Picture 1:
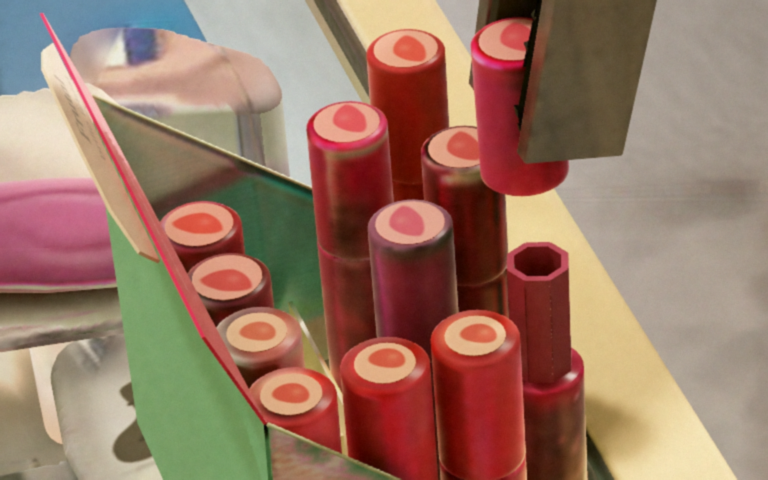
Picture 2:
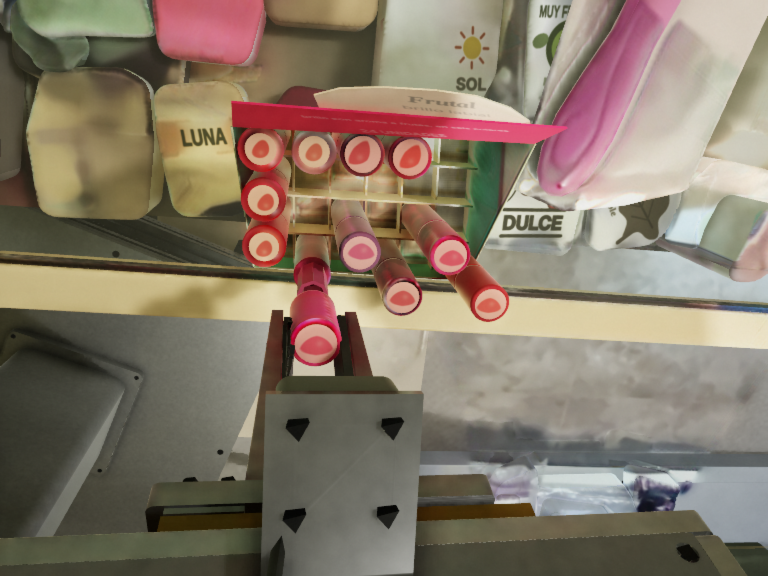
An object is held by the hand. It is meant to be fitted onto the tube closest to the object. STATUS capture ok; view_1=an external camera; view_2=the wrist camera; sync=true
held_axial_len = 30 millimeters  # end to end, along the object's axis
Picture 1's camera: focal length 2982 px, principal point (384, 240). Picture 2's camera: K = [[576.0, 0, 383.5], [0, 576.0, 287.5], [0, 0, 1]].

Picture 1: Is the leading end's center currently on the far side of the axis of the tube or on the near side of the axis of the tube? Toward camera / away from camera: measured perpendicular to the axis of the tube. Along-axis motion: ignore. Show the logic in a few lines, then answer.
Picture 1: leading end at (524, 171), tube at (537, 260)
Picture 2: leading end at (312, 311), tube at (312, 295)
Let g be the gap along the axis, d the offset away from picture 1's camera, and s the offset to the right in picture 1
s ≈ -1.7 mm
In picture 1 it looks 17.1 mm out along the axis: 0.78 g + 0.63 d = 17.1
In picture 2 it looks -0.3 mm across the axis (right is positive): 0.91 d - 0.41 s = -0.3
Solving: g = 22.8 mm, d = -1.1 mm
Final answer: Near side
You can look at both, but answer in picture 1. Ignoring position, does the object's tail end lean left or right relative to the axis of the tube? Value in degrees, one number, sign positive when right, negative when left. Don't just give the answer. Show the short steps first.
Leading end at (524, 171)
30 mm back along its center line: (515, 40)
If it were straight, that would be at (519, 42)
The difference has a component of 3.0 px left
At about 5.41 px/mm, that's 3.0 / 5.41 = 0.6 mm
Its tail end leans asin(0.6 / 30) = 1° that way, so its leading end points right
Final answer: -1
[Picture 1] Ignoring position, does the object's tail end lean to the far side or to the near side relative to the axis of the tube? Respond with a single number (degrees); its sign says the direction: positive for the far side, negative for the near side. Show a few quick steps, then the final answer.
If it were straight, the object would be seen about 53° from end-on
It's seen about 54° from end-on
Its tail end leans 54 - 53 = 1° to the far side, so its leading end points to the near side
Final answer: 1
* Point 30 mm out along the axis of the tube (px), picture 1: (532, 137)
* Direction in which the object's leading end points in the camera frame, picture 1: [0.08, 0.80, 0.60]
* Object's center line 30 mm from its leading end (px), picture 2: (316, 343)
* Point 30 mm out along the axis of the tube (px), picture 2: (313, 323)
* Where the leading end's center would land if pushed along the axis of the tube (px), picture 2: (312, 290)
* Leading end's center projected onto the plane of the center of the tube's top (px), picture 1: (528, 264)
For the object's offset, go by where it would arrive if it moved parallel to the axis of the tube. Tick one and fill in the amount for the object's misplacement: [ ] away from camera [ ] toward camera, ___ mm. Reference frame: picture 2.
Toward camera, 2.0 mm
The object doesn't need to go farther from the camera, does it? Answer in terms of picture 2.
Yes, it does.
